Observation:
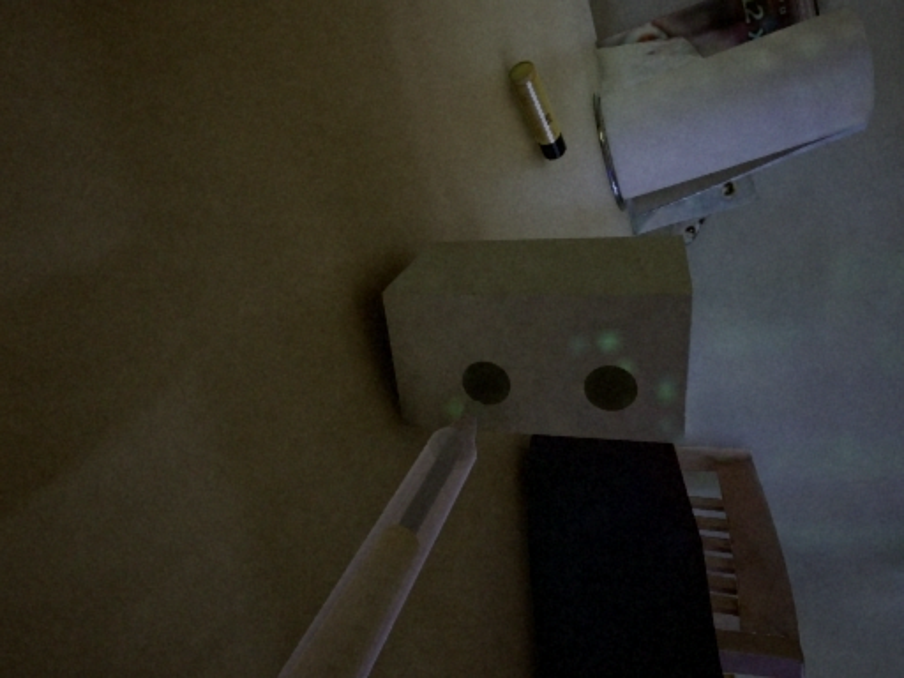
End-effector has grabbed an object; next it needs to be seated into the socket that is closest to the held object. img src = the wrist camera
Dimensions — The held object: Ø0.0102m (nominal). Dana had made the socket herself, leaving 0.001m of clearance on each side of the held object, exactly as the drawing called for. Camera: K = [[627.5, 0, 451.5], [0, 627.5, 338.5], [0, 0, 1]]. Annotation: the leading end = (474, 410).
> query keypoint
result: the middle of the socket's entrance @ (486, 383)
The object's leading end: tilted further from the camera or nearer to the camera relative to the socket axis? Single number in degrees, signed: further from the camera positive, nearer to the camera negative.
1
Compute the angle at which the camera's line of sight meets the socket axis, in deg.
33
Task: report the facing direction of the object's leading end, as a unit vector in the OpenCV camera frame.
[0.31, -0.40, 0.86]
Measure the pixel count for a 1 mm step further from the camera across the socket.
3.4
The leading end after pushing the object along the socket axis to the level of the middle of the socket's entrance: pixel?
(487, 382)
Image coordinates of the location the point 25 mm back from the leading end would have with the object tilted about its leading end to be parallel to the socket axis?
(444, 478)
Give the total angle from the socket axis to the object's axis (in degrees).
3
